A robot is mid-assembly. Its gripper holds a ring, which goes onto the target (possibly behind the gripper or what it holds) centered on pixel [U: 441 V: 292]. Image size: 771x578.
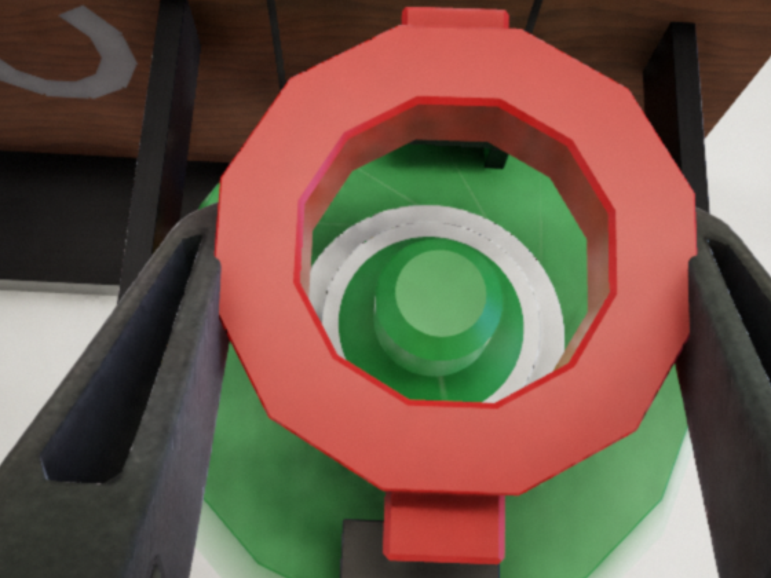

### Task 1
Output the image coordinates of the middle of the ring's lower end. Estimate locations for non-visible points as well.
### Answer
(448, 271)
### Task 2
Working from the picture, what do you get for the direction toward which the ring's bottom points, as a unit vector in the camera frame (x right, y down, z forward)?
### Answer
[0.00, 0.21, 0.98]
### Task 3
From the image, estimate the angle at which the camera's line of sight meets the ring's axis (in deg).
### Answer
14°
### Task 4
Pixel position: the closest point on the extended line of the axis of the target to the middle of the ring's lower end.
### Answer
(447, 273)
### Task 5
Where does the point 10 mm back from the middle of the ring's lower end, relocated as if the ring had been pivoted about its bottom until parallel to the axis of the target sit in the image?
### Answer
(456, 247)
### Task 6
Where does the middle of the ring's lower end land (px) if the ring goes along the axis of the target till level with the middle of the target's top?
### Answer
(442, 290)
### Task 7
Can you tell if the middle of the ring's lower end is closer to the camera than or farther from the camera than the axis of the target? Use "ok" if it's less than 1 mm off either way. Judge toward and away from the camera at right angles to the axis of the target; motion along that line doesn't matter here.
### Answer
ok
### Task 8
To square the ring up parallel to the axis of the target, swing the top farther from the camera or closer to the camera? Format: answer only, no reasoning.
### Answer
Farther
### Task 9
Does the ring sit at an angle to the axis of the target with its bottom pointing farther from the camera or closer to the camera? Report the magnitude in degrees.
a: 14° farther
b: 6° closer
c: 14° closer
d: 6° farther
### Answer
d
